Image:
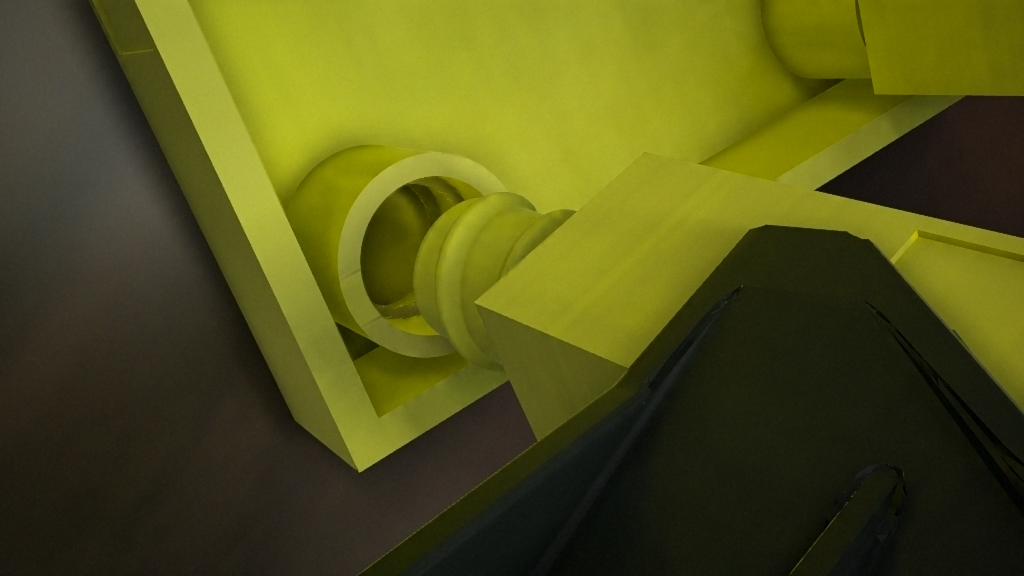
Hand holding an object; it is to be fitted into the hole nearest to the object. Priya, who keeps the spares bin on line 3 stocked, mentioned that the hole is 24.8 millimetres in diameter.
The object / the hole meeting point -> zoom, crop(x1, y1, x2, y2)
crop(320, 50, 780, 510)
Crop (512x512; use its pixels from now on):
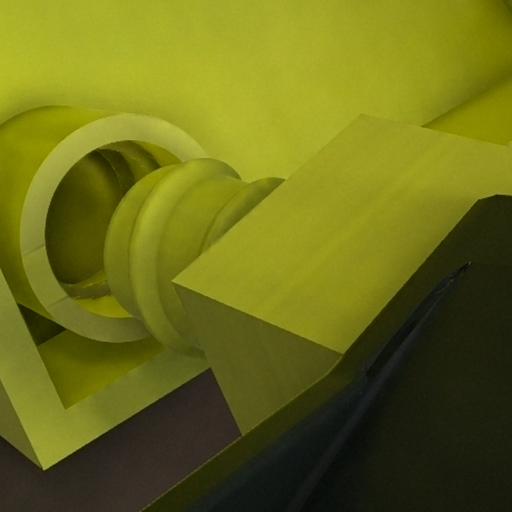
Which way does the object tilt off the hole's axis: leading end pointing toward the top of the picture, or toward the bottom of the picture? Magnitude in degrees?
up, 3 degrees
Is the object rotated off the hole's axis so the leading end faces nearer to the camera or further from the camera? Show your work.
Leading end at (167, 242)
30 mm back along its center line: (342, 311)
If it were straight, that would be at (301, 284)
The difference has a component of 51.8 px further from the camera
At about 7.54 px/mm, that's 51.8 / 7.54 = 6.9 mm
Its back end leans asin(6.9 / 30) = 13° that way, so its leading end points nearer to the camera
=> nearer
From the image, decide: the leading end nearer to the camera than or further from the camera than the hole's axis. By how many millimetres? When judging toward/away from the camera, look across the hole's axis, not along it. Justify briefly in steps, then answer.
Leading end at (167, 242), hole at (128, 229)
Gap along the axis ≈ 16.5 mm
Pushed straight in, it lands at (110, 225)
Its miss has a component of 18.1 px nearer to the camera
Scale that way ≈ 6.48 px/mm
Offset = 18.1 / 6.48 = 2.8 mm
=> nearer, 2.8 mm
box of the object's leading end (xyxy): [100, 162, 228, 319]
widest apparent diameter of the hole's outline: 179 px
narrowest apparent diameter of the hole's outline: 159 px
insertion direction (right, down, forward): [-0.50, -0.16, 0.85]
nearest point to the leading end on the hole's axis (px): (185, 247)
